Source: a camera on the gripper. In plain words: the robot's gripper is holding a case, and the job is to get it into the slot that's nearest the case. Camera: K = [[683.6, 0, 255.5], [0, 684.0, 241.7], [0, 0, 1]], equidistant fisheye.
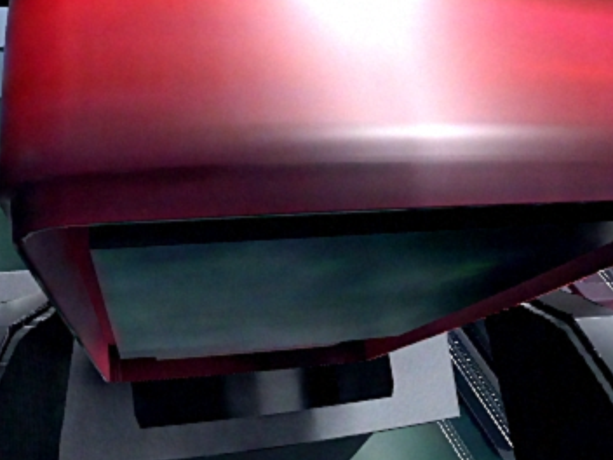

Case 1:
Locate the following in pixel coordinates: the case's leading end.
x=235, y=330
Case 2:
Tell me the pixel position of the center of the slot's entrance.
x=265, y=367
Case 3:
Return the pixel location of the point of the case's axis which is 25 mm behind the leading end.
x=253, y=309
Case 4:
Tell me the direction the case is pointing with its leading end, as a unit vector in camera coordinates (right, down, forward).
[-0.16, 0.27, 0.95]
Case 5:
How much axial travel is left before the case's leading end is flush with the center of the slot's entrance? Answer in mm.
Can't tell exactly from nearly end-on: roughly 3 to 19 mm. A side view would settle it.
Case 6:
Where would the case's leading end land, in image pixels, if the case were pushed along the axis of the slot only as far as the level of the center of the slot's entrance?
x=231, y=333
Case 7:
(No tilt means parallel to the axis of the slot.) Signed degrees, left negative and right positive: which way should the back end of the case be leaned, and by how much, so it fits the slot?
+2.7°
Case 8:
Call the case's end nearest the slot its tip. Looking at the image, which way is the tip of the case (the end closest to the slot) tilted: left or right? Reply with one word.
right
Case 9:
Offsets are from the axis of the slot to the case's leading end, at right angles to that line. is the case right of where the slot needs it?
no
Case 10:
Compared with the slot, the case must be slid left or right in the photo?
Right
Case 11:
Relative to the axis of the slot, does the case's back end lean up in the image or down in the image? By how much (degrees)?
down, 1.3°
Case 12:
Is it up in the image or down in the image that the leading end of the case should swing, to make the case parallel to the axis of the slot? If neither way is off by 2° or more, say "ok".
ok
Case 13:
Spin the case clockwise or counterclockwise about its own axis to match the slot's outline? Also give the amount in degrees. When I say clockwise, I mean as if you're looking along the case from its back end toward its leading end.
counterclockwise, 1.4°
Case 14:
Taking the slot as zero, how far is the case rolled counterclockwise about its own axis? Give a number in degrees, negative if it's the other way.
-1.4
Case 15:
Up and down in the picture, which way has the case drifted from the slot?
Up
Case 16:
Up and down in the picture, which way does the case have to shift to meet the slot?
Down
